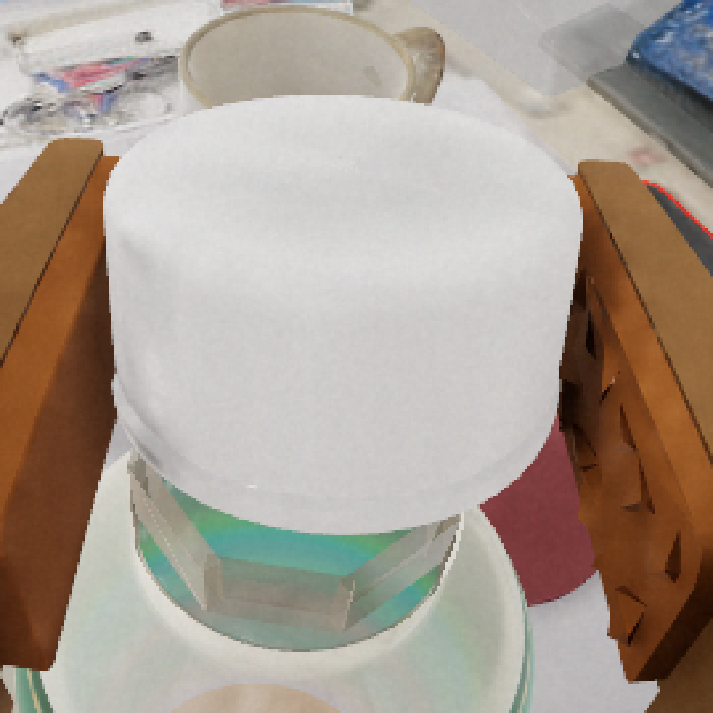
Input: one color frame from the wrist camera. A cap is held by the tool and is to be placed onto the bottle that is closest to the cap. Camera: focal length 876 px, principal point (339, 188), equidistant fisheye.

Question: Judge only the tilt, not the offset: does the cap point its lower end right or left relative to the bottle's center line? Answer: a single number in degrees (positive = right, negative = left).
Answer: 5

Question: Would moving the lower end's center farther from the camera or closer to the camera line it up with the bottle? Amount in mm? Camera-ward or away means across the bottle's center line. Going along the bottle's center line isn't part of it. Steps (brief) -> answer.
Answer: Lower end at (335, 378), bottle at (301, 437)
Gap along the axis ≈ 4.4 mm
Pushed straight on, it lands at (329, 414)
Its miss has a component of 27.6 px farther from the camera
Scale that way ≈ 11.33 px/mm
Offset = 27.6 / 11.33 = 2.4 mm
Answer: closer, 2.4 mm

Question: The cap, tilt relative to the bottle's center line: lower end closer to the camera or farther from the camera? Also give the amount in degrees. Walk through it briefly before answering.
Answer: If it were straight, the cap would be seen about 37° from end-on
It's seen about 53° from end-on
Its rear end leans 53 - 37 = 16° farther from the camera, so its lower end points closer to the camera
Answer: closer, 16°

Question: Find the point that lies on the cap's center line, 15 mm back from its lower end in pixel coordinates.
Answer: (344, 180)

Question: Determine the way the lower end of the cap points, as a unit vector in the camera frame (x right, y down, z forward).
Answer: [-0.04, 0.91, 0.42]

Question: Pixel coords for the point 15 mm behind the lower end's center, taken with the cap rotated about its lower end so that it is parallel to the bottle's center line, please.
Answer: (362, 220)
